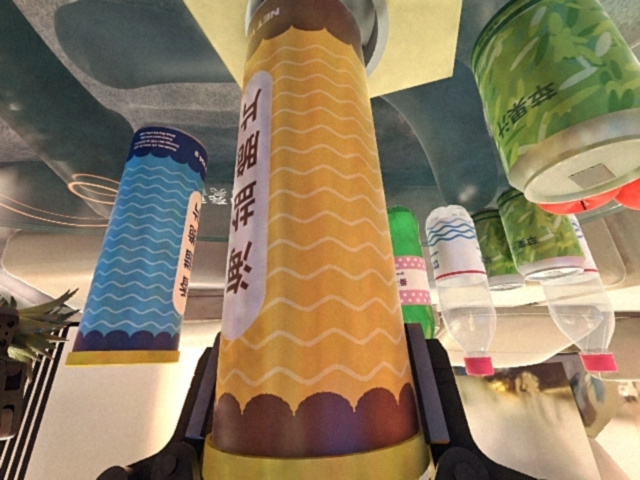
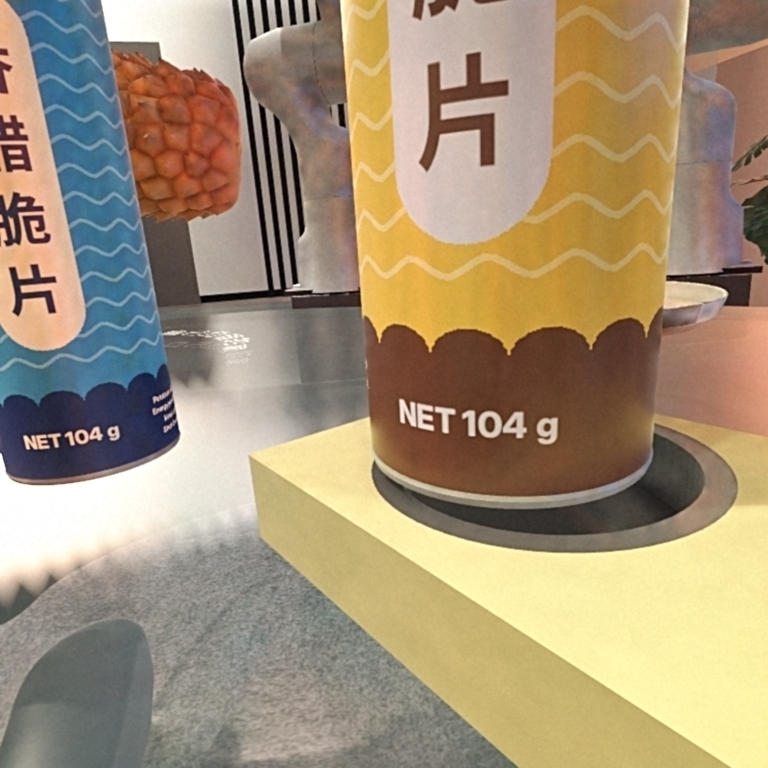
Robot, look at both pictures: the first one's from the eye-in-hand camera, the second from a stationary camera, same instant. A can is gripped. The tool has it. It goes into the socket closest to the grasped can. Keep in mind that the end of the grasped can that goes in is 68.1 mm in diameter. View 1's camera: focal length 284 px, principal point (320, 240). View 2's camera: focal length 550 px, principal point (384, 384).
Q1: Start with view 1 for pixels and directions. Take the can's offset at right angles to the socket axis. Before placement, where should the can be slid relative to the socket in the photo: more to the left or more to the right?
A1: It should be slid more to the right.

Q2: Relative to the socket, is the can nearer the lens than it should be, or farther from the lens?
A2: Farther

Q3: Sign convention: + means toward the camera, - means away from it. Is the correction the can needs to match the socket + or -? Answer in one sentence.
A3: The correction is +.
